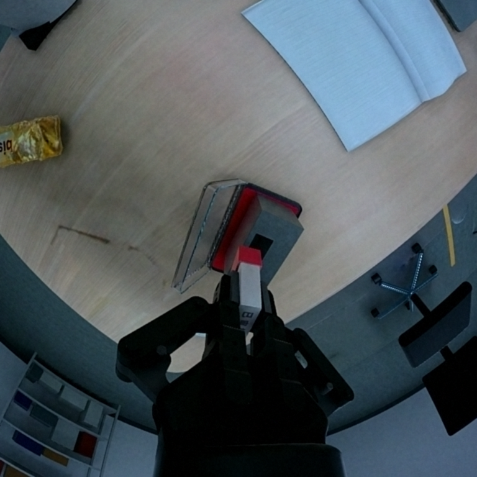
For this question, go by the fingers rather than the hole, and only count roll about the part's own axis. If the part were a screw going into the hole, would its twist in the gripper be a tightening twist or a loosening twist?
It would be a loosening twist of 9 degrees.

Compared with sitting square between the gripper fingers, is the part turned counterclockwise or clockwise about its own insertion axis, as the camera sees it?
Counterclockwise

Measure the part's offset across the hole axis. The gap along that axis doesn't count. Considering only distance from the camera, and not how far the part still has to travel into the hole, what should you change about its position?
Move it farther from the camera

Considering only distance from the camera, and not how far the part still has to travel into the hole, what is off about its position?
It is too close to the camera

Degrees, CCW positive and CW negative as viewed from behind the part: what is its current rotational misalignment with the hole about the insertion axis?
9°

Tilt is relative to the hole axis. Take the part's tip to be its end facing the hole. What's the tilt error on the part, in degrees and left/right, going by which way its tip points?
2° right

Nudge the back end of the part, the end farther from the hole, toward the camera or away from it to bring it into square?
Toward the camera

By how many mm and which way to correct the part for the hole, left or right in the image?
13.0 mm right

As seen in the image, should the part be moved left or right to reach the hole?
Right

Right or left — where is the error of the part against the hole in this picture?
Left
